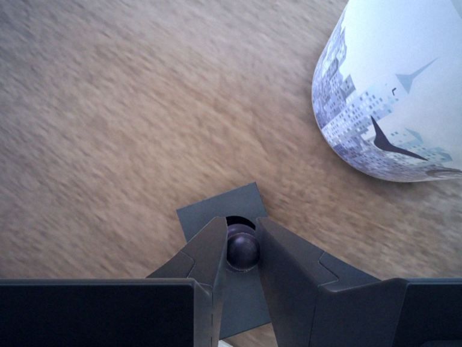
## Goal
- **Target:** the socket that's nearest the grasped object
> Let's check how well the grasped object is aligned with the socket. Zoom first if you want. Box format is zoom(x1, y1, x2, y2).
zoom(180, 210, 290, 320)
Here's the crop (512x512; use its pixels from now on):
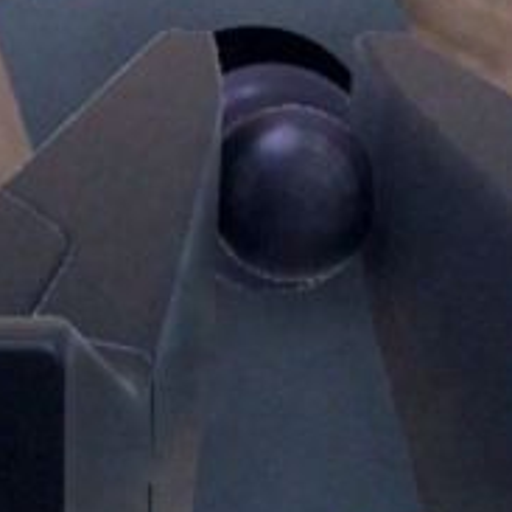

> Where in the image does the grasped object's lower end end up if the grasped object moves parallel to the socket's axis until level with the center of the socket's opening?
(272, 174)

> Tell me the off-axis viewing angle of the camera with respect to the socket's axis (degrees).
9

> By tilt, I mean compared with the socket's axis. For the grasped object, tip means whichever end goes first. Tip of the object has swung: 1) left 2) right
1

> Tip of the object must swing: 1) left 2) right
2

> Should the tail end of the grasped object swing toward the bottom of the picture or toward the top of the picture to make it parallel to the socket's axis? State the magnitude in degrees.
7° down

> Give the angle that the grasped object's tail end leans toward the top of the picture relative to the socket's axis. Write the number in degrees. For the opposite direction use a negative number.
7

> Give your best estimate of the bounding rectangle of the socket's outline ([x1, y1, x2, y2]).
[128, 26, 380, 284]

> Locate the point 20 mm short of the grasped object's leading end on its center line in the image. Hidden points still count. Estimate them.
(286, 188)

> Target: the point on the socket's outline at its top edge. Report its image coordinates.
(253, 25)

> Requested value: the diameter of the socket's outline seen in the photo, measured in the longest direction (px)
260

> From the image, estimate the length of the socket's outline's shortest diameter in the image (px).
252

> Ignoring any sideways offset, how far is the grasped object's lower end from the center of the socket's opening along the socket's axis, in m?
Unclear from nearly end-on: about 0.000 to 0.010 m. A side view would help.

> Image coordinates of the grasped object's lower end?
(271, 176)

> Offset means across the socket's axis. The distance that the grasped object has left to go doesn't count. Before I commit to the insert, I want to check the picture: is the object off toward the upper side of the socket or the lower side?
It's off toward the lower side in the picture.

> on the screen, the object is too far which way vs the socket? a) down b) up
a

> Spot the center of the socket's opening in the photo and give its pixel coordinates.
(253, 154)

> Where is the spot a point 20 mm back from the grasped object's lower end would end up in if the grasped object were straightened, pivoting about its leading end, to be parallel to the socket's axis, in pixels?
(267, 220)
